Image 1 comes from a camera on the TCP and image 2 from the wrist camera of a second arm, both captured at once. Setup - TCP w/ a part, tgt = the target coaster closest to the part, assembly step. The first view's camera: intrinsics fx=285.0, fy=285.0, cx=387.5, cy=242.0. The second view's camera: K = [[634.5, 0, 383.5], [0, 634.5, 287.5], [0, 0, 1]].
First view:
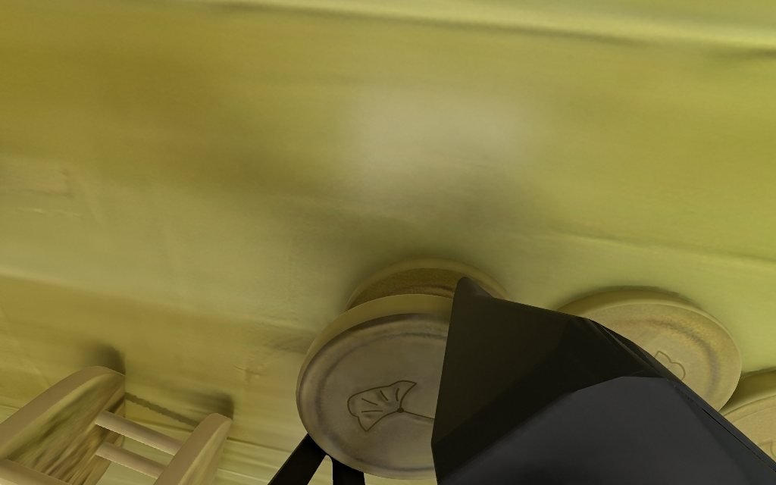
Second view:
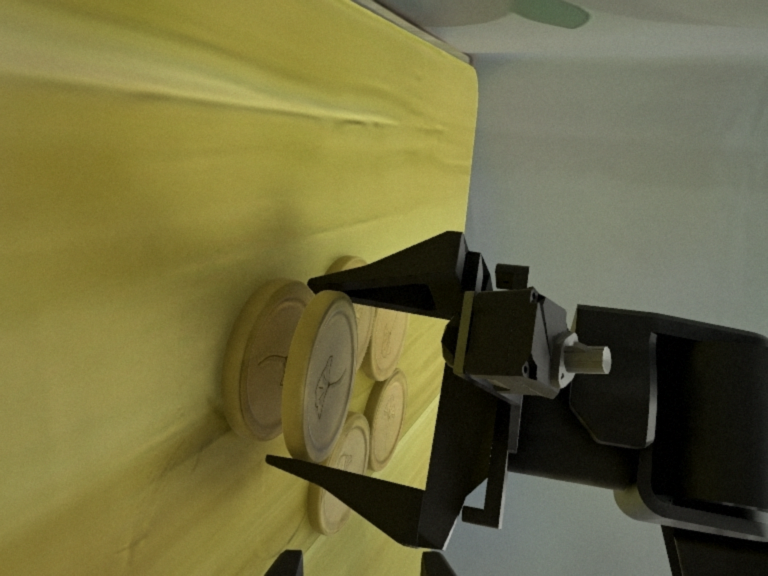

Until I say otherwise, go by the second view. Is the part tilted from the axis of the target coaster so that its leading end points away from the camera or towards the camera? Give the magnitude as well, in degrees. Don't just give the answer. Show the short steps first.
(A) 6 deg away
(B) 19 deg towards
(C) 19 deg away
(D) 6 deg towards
If it were straight, the part would be seen about 66° from end-on
It's seen about 72° from end-on
Its tail end leans 72 - 66 = 6° away from the camera, so its leading end points towards the camera
Answer: D
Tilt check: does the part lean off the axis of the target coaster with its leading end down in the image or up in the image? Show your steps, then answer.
Leading end at (314, 374)
10 mm back along its center line: (335, 377)
If it were straight, that would be at (334, 378)
The difference has a component of 1.5 px up in the image
At about 2.2 px/mm, that's 1.5 / 2.2 = 0.7 mm
Its tail end leans asin(0.7 / 10) = 4° that way, so its leading end points down in the image
Answer: down
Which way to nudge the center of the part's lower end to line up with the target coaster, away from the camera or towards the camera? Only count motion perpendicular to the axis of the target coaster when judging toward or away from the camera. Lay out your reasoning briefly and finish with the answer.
The second view: leading end at (314, 374), target coaster at (284, 360)
The first view: leading end at (411, 385), target coaster at (429, 348)
Let g be the gap along the axis, d the offset away from the second view's camera, and s the offset downward in the second view
s ≈ 3.4 mm
In the second view it looks 15.2 mm out along the axis: 0.89 g + 0.46 d = 15.2
In the first view it looks -6.6 mm across the axis (right is positive): 0.84 d - 0.54 s = -6.6
Solving: g = 20.0 mm, d = -5.7 mm
Answer: away
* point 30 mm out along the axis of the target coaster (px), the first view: (429, 412)
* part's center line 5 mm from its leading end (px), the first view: (412, 397)
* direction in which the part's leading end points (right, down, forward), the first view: [0.01, -0.37, 0.93]
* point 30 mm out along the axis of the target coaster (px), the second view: (340, 372)
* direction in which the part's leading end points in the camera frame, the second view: [-0.97, -0.11, 0.23]
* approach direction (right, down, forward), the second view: [-0.93, -0.15, 0.34]
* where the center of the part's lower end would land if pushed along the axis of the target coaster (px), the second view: (277, 366)
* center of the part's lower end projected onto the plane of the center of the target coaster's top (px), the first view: (413, 346)
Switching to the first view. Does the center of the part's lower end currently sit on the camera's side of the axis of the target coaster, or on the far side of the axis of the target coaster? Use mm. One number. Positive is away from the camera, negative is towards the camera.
0.0
